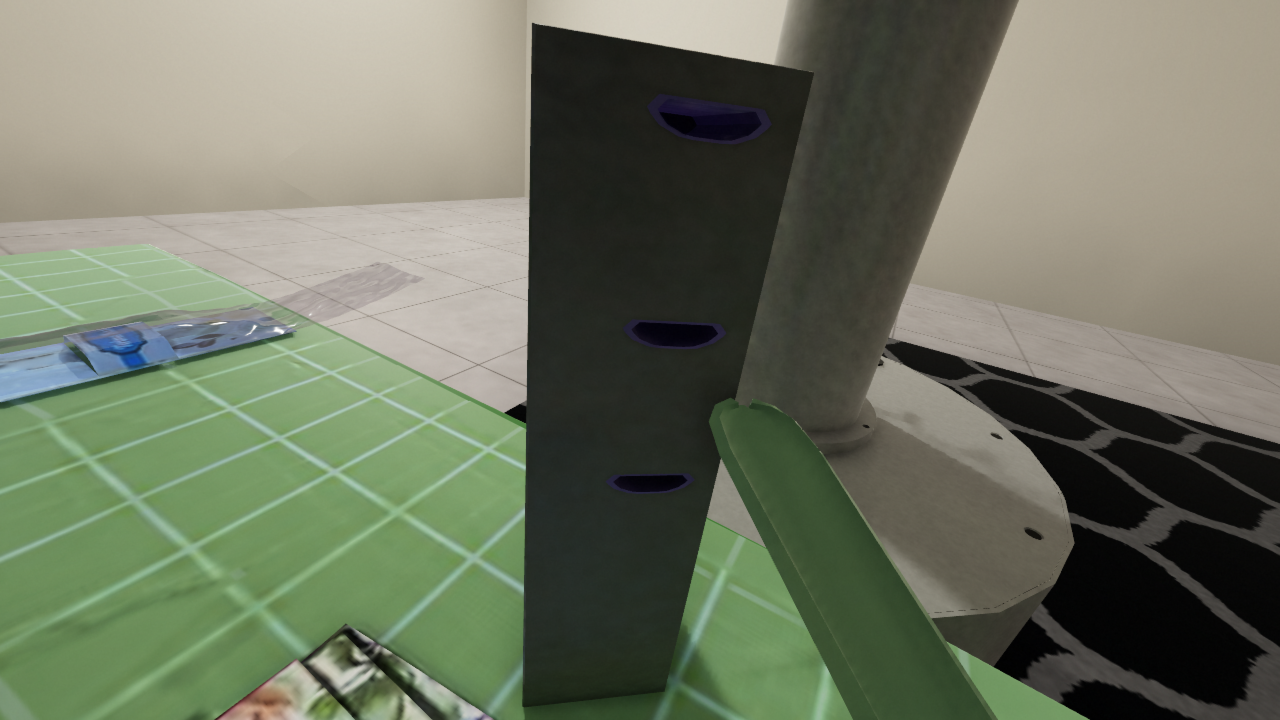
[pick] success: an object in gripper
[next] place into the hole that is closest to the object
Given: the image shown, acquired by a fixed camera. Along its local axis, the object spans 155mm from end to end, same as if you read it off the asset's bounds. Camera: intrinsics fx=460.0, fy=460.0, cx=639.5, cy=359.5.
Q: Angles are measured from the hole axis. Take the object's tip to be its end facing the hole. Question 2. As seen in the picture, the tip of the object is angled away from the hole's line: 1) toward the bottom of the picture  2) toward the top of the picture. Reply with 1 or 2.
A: 2
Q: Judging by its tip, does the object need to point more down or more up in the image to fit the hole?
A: down
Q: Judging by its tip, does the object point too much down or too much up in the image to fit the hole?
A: up
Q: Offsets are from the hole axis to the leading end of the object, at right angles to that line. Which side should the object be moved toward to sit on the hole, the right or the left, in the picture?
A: left
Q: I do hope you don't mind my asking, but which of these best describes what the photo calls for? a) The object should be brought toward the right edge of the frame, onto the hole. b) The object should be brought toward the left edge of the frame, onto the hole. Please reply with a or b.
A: b
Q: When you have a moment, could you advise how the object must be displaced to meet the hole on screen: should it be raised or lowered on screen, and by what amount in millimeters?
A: Raised, 5.6 mm
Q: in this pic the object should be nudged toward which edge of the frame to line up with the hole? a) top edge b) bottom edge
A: a
